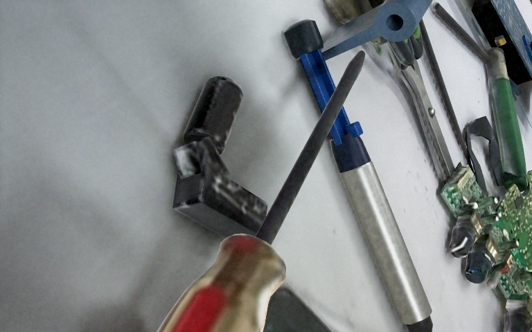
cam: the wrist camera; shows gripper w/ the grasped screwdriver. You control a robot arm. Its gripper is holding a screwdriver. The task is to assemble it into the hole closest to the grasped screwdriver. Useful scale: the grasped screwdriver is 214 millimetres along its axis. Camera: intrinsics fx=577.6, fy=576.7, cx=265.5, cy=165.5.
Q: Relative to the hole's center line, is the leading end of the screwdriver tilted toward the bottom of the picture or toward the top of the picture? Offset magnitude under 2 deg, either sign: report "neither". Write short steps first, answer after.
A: Leading end at (362, 53)
50 mm back along its center line: (327, 115)
If it were straight, that would be at (323, 106)
The difference has a component of 8.2 px toward the bottom of the picture
At about 2.11 px/mm, that's 8.2 / 2.11 = 3.9 mm
Its tail end leans asin(3.9 / 50) = 4° that way, so its leading end points toward the top of the picture
Answer: Up
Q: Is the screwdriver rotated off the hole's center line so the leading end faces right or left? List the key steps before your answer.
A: Leading end at (362, 53)
50 mm back along its center line: (327, 115)
If it were straight, that would be at (323, 106)
The difference has a component of 3.7 px right
At about 2.42 px/mm, that's 3.7 / 2.42 = 1.5 mm
Its tail end leans asin(1.5 / 50) = 2° that way, so its leading end points left
Answer: Left
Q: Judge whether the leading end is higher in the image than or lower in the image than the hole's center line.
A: Lower
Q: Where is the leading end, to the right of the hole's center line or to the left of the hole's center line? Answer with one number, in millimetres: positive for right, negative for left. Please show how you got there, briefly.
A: Leading end at (362, 53), hole at (394, 22)
Gap along the axis ≈ 20.6 mm
Pushed straight in, it lands at (375, 35)
Its miss has a component of 17.7 px left
Scale that way ≈ 2.07 px/mm
Offset = 17.7 / 2.07 = 8.6 mm
Answer: -8.6
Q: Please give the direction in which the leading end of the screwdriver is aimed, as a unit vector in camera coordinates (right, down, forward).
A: [0.39, -0.63, 0.67]
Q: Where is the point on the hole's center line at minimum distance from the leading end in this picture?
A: (382, 40)
